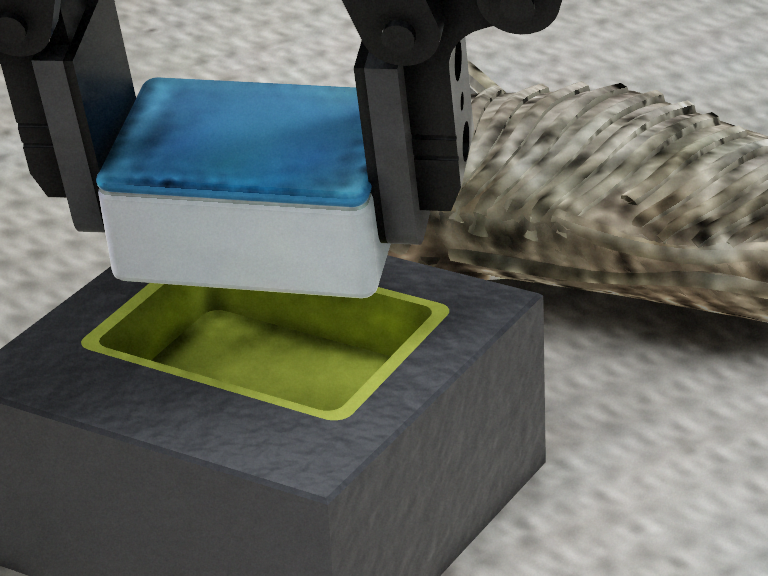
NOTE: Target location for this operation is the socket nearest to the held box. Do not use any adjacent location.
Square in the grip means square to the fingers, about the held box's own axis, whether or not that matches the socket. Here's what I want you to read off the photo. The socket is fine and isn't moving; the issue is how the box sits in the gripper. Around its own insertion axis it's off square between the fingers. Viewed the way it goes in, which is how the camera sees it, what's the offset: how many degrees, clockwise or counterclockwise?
2 degrees clockwise
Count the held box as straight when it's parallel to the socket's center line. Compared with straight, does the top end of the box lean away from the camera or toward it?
toward
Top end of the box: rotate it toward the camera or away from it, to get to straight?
Away
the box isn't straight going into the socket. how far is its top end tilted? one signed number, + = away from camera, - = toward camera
-5°
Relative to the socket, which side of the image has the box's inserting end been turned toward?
Right
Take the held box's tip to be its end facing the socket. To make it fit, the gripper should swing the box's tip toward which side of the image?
Left
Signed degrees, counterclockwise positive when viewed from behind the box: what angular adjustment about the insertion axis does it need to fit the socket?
-17
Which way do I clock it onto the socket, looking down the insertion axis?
Clockwise
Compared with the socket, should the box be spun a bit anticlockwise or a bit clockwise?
clockwise
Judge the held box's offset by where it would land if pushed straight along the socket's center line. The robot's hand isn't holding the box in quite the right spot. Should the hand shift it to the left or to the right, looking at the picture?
It should shift it to the left.
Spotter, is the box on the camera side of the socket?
No
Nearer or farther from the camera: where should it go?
nearer
